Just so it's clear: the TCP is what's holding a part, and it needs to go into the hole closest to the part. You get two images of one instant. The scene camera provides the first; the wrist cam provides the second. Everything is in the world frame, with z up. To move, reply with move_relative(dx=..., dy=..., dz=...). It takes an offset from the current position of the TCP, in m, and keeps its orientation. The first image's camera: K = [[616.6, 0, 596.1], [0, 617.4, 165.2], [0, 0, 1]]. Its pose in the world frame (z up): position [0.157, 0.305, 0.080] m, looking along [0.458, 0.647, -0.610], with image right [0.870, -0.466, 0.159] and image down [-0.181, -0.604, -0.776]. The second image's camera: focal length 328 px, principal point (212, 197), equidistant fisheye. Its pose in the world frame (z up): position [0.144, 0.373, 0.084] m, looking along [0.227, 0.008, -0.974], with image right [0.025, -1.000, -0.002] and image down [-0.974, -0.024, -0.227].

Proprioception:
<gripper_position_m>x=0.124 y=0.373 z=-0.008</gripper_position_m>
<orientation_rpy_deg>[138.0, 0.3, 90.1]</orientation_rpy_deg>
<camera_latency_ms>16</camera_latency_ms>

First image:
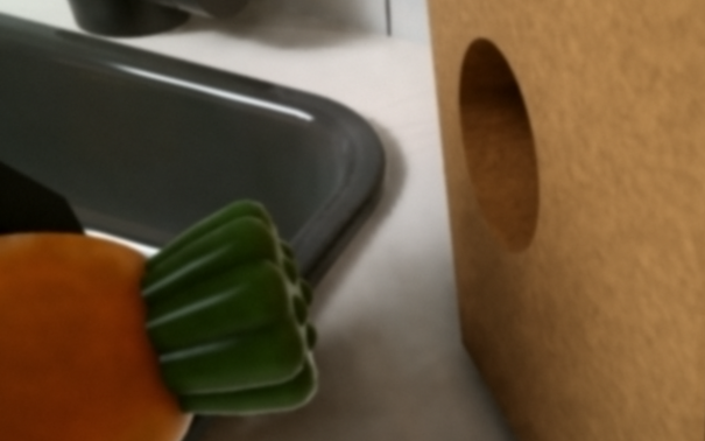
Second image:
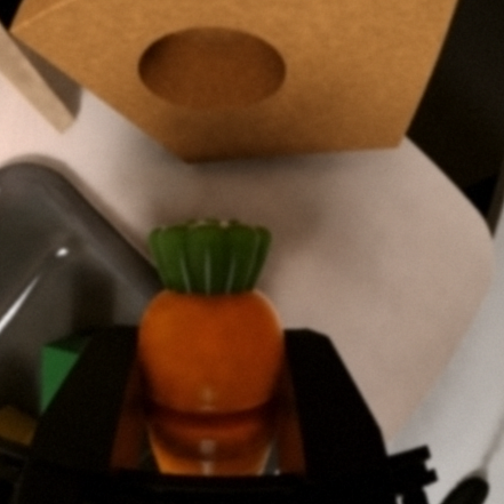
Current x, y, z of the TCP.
x=0.124 y=0.373 z=-0.008
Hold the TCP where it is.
move_relative(dx=0.000, dy=0.000, dz=0.000)
